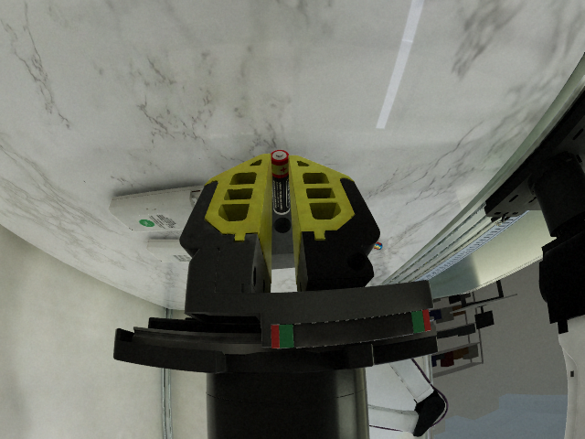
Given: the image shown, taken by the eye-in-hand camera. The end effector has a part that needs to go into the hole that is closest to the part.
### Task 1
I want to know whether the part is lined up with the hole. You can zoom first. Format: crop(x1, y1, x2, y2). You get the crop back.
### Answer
crop(250, 160, 350, 260)
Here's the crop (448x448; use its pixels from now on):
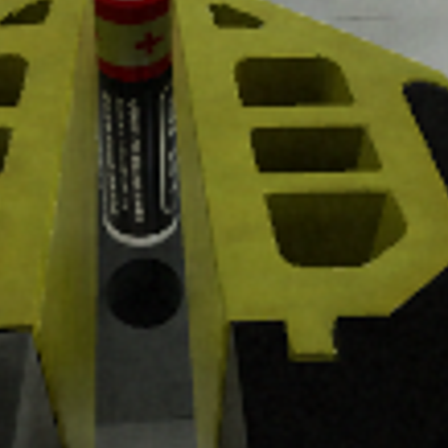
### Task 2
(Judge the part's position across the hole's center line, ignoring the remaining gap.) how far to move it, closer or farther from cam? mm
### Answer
closer, 2 mm
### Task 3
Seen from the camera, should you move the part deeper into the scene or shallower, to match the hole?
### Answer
Shallower
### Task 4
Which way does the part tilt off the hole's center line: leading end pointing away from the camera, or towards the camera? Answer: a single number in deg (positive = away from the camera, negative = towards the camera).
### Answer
-10
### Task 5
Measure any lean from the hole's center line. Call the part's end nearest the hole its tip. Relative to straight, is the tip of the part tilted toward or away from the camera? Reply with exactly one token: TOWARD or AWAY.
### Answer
TOWARD
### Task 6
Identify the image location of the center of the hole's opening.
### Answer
(144, 292)
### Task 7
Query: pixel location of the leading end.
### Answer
(141, 221)
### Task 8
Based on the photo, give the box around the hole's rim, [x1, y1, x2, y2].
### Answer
[105, 257, 183, 328]
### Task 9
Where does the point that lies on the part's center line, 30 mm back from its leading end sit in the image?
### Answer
(134, 64)
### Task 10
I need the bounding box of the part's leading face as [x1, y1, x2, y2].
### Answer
[105, 194, 177, 250]
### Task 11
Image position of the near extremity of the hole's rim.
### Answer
(147, 328)
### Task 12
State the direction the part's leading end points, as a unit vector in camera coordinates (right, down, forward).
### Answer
[0.00, 0.60, 0.80]
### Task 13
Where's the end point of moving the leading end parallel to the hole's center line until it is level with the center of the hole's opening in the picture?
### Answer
(146, 281)
